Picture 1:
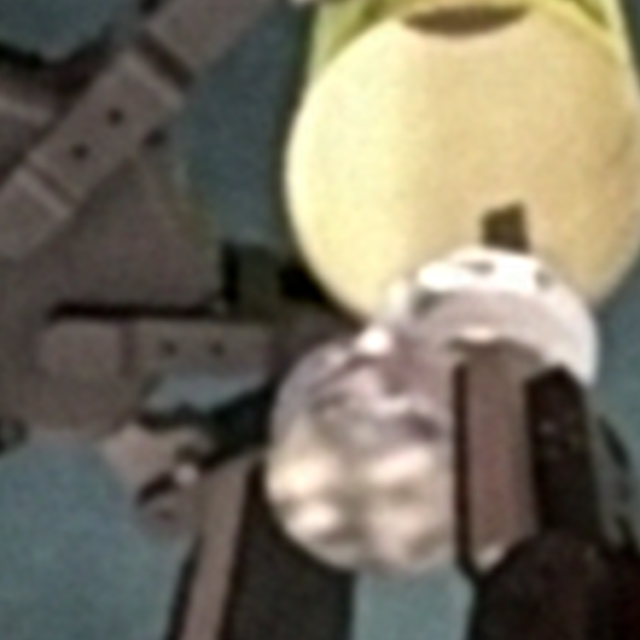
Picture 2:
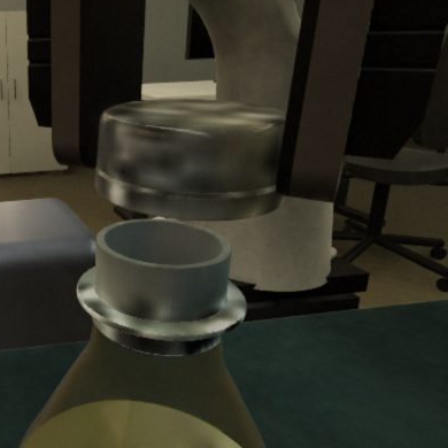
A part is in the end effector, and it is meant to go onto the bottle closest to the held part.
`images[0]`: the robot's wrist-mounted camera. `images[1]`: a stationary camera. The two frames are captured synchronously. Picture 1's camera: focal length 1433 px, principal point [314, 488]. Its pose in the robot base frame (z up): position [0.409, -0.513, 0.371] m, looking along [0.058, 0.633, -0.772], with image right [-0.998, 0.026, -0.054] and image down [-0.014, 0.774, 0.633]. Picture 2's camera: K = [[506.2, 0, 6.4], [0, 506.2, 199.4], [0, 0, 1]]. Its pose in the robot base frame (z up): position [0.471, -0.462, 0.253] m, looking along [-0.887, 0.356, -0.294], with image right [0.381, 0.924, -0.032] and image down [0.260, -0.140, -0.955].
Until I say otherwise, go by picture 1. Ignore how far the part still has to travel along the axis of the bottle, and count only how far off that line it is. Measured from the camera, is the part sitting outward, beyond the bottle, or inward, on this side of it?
Inward
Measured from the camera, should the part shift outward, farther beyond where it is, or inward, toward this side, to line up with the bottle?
Outward
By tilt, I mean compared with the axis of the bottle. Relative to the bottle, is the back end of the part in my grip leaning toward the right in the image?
No
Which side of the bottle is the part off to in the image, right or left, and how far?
Left, 11.8 mm
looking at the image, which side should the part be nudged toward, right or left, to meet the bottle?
right
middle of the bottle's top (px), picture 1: [480, 404]
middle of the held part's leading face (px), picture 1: [388, 428]
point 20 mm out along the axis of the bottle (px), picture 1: [486, 500]
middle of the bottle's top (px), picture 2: [161, 239]
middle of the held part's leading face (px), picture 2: [184, 189]
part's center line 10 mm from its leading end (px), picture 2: [190, 126]
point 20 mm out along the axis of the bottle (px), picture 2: [168, 136]
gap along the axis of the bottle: 14.0 mm
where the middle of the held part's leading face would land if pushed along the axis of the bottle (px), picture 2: [178, 269]
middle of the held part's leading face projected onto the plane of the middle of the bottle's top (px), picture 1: [389, 364]
